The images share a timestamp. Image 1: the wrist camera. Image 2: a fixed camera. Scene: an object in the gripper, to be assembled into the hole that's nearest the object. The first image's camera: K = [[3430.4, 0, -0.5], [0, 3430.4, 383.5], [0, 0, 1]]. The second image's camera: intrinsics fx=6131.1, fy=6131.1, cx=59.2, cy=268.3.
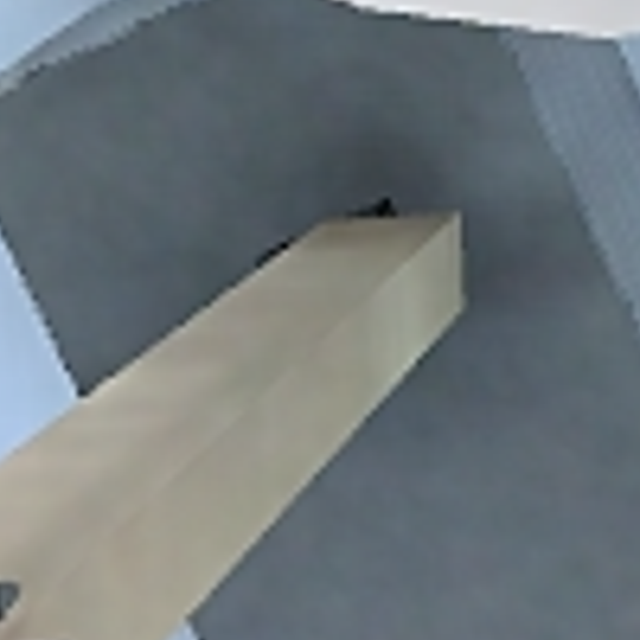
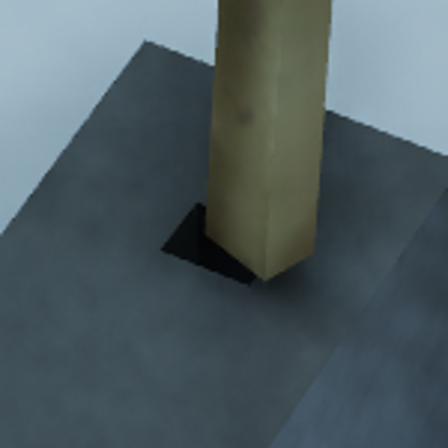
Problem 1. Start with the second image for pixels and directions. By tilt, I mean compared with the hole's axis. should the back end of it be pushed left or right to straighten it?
left
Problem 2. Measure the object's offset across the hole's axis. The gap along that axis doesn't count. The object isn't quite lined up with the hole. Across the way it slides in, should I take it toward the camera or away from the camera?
away
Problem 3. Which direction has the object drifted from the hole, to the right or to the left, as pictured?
It has drifted to the right.
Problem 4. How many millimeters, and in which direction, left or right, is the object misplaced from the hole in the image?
3 mm, right
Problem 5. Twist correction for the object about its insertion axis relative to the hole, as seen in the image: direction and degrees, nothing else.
counterclockwise 20°
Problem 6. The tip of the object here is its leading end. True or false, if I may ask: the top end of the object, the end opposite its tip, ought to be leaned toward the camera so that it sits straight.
True
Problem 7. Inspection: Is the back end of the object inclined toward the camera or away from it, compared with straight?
The back end is inclined 4° away from the camera.
